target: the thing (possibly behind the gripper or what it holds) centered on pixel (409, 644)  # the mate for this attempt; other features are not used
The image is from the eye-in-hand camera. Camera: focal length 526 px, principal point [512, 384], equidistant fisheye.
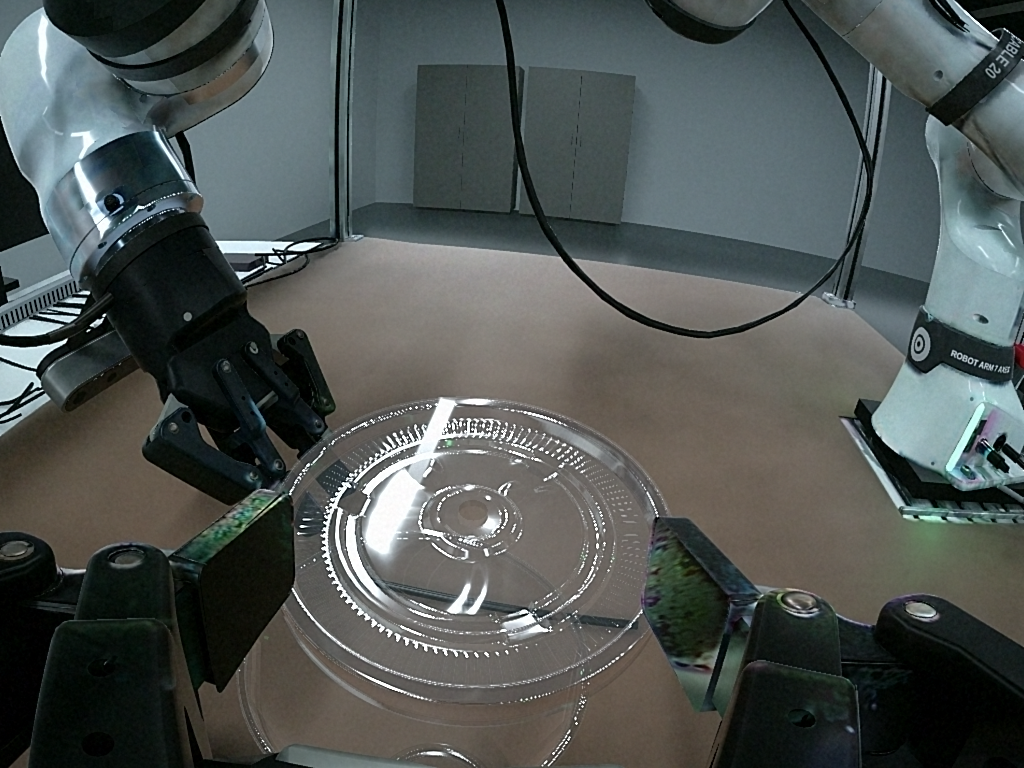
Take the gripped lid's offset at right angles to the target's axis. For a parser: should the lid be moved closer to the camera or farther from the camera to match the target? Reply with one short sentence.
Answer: It should be moved closer to the camera.
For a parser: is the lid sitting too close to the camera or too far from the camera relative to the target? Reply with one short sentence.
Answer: It is too far from the camera.
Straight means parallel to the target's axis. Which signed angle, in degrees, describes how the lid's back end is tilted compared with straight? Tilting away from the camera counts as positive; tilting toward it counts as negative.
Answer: -4°
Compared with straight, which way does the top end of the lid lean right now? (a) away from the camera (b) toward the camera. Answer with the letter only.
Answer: b
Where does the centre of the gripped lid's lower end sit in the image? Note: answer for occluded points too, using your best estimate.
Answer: [471, 540]
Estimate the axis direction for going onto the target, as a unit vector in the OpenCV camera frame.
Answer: [-0.06, 0.89, 0.46]
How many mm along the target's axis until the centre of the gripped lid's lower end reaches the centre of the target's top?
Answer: 26.0 mm
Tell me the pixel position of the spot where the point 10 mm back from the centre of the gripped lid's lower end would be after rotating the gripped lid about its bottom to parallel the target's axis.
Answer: [472, 511]
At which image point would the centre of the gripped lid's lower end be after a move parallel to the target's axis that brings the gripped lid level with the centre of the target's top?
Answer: [470, 603]
